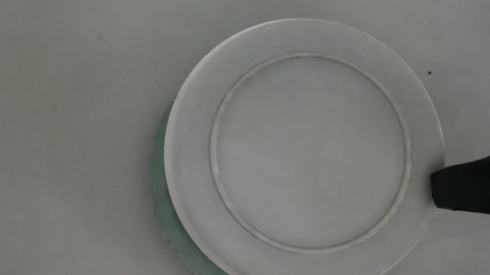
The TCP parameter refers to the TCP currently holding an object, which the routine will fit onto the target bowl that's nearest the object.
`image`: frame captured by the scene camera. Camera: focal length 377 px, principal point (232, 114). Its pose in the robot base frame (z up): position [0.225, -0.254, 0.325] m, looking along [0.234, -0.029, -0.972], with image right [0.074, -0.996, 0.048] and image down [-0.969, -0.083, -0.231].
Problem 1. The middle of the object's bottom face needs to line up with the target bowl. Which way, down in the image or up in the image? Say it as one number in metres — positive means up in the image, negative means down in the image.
-0.0090
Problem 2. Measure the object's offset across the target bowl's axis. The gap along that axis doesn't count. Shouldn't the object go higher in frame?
No
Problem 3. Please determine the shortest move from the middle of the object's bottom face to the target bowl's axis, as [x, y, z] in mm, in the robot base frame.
[-10.1, 14.0, 0.0]
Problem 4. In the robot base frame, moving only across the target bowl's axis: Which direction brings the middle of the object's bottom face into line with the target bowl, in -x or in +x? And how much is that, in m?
-x, 0.0101 m
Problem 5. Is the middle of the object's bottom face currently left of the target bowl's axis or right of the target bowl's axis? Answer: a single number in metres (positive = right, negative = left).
+0.0148
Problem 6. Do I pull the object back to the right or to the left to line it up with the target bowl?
left
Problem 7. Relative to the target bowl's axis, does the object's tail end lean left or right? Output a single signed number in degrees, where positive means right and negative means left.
-1
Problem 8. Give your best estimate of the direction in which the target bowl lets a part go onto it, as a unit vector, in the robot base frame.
[0.00, 0.00, -1.00]
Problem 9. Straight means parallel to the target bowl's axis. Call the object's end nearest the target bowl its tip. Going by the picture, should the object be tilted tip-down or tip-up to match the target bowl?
tip-down
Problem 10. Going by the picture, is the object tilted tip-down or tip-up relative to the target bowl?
tip-up
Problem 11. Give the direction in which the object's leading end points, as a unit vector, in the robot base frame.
[0.10, -0.02, -1.00]
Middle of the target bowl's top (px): (274, 168)
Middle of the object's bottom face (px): (303, 150)
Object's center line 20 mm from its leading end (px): (309, 149)
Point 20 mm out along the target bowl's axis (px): (278, 166)
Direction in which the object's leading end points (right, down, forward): [-0.02, 0.14, 0.99]
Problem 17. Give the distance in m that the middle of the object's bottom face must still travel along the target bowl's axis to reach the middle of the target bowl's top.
Hard to tell from nearly end-on: about 0.0090 to 0.0390 m. A side view would settle it.
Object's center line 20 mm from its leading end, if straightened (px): (310, 146)
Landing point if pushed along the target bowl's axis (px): (293, 156)
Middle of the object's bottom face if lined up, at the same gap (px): (281, 164)
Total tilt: 6 deg
